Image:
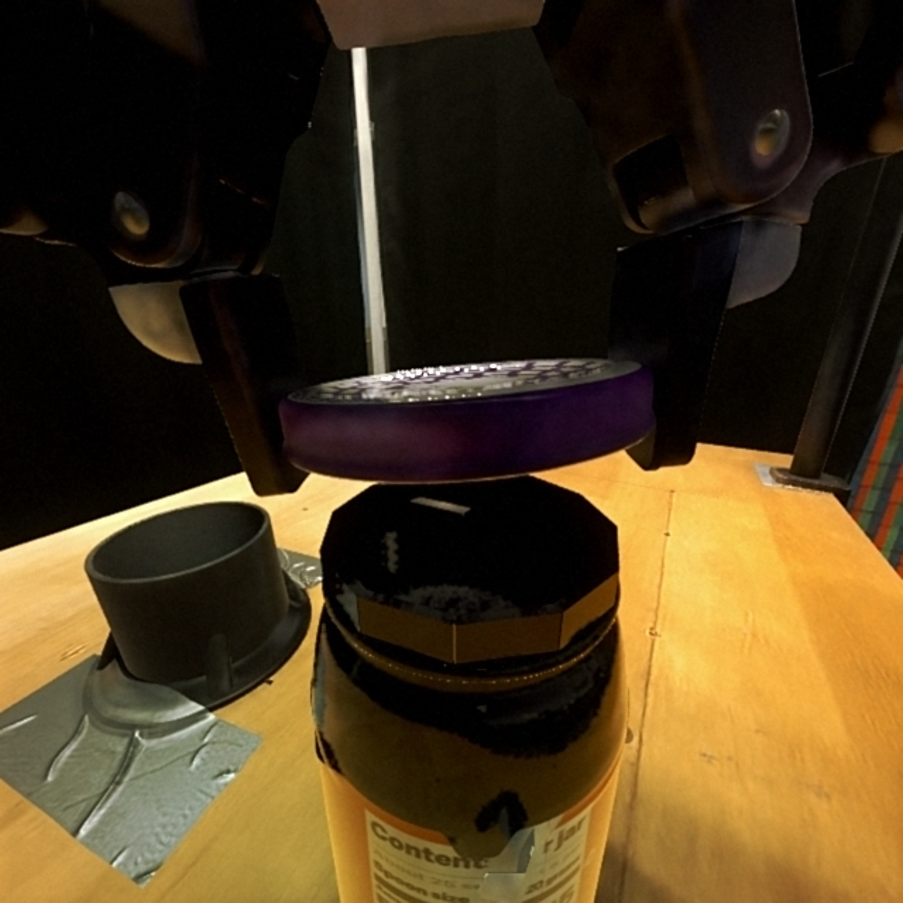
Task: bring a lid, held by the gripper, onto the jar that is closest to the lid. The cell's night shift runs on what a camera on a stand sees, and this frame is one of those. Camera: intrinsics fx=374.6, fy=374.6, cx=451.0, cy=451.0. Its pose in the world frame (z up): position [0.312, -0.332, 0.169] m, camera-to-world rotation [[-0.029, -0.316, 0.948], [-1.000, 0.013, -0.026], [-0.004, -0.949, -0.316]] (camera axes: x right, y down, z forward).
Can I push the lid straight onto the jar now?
Not yet. Swing the lid's top 5° to the right and 2° toward the viewer, pivoting on its leading end. Move the lid 0.001 m to the right and 0.001 m toward the viewer. Then guide it straight on.

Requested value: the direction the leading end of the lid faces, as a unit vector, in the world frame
[-0.04, -0.08, -1.00]

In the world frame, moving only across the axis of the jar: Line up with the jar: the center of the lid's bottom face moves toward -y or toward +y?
-y

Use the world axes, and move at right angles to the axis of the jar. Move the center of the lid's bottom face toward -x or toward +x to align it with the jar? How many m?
-x, 0.001 m

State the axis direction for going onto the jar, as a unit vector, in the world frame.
[0.00, 0.00, -1.00]
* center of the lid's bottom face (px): (464, 422)
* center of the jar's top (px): (469, 517)
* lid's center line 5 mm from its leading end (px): (462, 397)
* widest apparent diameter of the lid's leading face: 373 px
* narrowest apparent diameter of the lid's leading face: 84 px
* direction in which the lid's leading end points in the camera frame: [0.09, 0.96, 0.28]
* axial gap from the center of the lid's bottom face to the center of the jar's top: 0.021 m
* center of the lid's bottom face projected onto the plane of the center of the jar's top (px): (463, 515)
